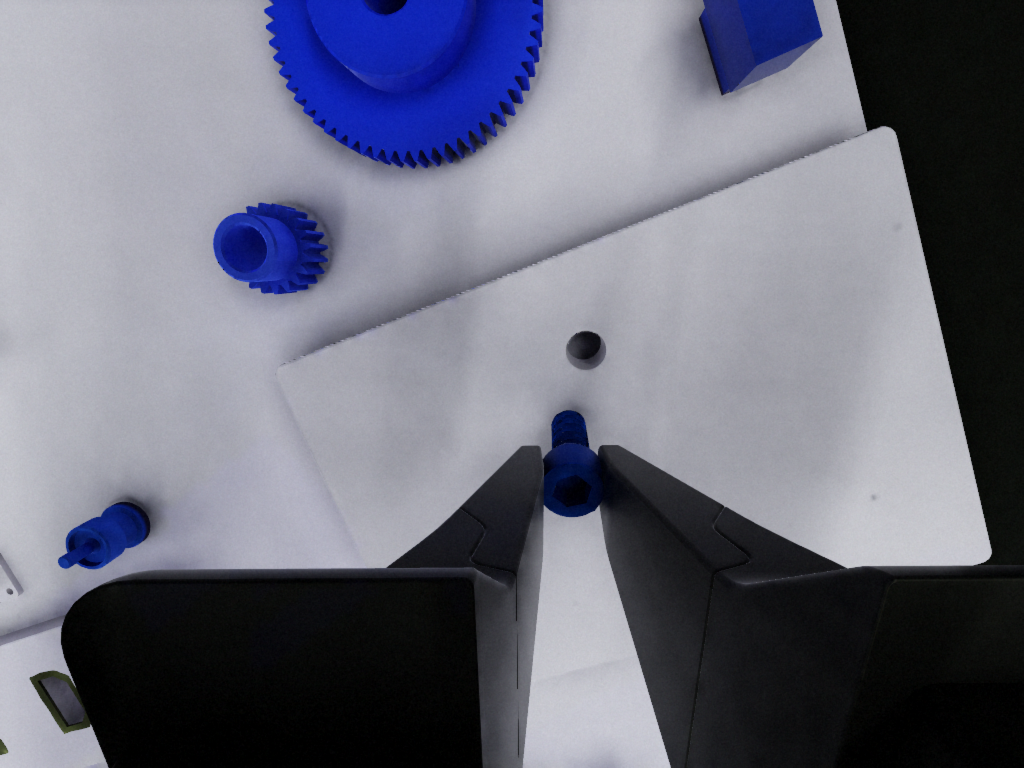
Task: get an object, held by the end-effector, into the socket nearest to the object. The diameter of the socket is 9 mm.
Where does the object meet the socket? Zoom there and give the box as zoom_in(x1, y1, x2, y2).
zoom_in(380, 230, 670, 520)
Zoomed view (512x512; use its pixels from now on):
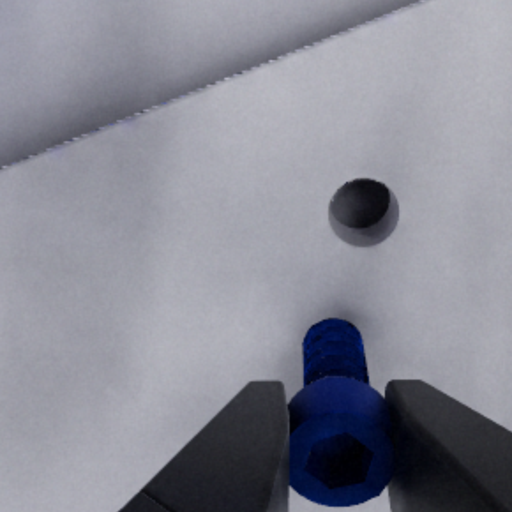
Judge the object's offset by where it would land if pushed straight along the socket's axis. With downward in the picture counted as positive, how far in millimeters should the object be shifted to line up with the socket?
-18.0 mm
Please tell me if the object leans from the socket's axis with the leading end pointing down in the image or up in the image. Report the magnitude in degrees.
10.4 deg up
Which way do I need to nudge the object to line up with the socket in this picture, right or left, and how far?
Right, 3.7 mm
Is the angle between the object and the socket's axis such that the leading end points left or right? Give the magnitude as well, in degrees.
1.0 deg left
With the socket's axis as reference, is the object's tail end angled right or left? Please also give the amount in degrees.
1.0 deg right
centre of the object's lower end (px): (332, 343)
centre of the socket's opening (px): (363, 212)
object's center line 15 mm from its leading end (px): (336, 400)
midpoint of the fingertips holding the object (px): (322, 423)
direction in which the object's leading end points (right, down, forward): [0.07, -0.39, 0.92]
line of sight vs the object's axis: 27.6 deg
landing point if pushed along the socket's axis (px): (332, 340)
